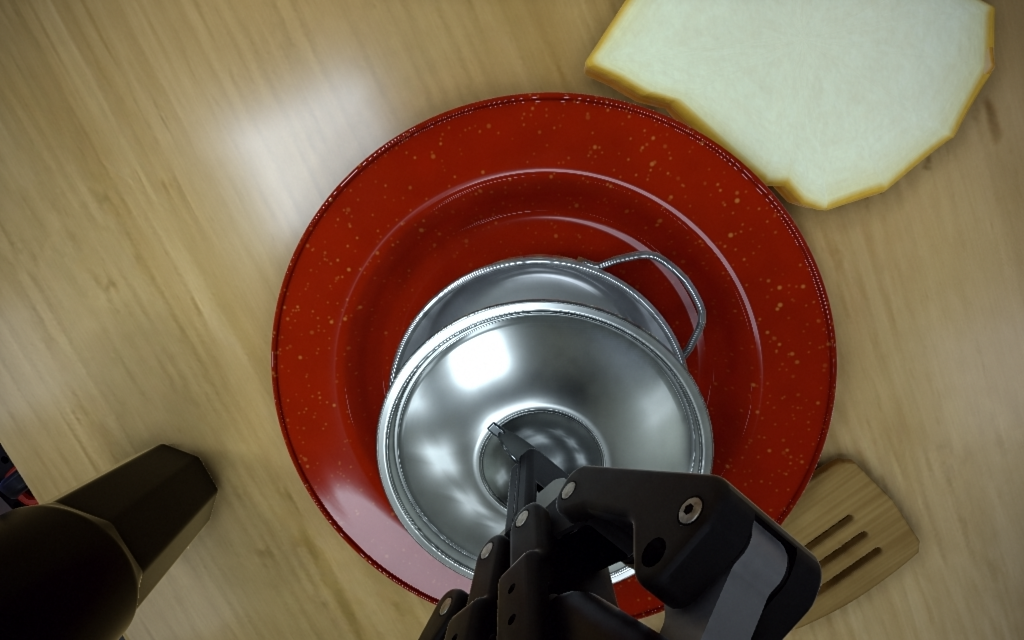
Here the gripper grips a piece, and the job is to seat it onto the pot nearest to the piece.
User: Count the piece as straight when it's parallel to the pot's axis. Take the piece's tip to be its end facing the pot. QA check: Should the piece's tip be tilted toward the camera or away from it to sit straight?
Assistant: The tip should be tilted 5° away from the camera.
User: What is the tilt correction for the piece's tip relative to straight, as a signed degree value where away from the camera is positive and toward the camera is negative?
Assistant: +5°
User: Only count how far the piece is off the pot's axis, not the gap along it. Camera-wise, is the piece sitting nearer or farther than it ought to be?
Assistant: farther
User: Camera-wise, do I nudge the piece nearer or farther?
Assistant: nearer
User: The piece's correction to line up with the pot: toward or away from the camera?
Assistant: Toward
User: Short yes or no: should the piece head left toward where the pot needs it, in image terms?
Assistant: Yes
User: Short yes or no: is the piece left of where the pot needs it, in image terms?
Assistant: No
